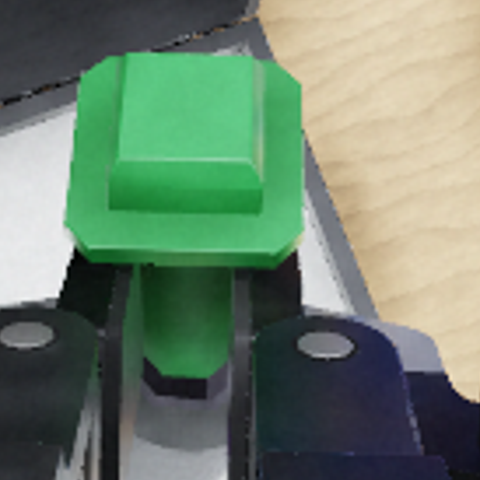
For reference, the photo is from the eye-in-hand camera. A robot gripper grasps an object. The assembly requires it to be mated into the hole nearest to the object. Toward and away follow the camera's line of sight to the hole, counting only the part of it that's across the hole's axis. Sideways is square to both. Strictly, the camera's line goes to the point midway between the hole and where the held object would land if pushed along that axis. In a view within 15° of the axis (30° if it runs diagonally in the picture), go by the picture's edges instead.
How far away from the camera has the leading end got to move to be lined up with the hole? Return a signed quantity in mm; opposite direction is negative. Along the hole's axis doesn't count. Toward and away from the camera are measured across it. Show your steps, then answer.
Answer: Leading end at (188, 327), hole at (187, 333)
Gap along the axis ≈ 2.5 mm
Pushed straight in, it lands at (184, 334)
Its miss has a component of 2.1 px closer to the camera
Scale that way ≈ 7.69 px/mm
Offset = 2.1 / 7.69 = 0.3 mm
So: 0.3
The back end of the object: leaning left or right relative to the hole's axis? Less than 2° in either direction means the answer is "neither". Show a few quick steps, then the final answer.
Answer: Leading end at (188, 327)
30 mm back along its center line: (187, 196)
If it were straight, that would be at (242, 233)
The difference has a component of 65.8 px left
At about 9.55 px/mm, that's 65.8 / 9.55 = 6.9 mm
Its back end leans asin(6.9 / 30) = 13° that way, so its leading end points right
So: Left
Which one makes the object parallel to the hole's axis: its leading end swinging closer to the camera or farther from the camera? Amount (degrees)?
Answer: Farther, 2°
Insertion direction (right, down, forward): [-0.21, 0.53, 0.82]
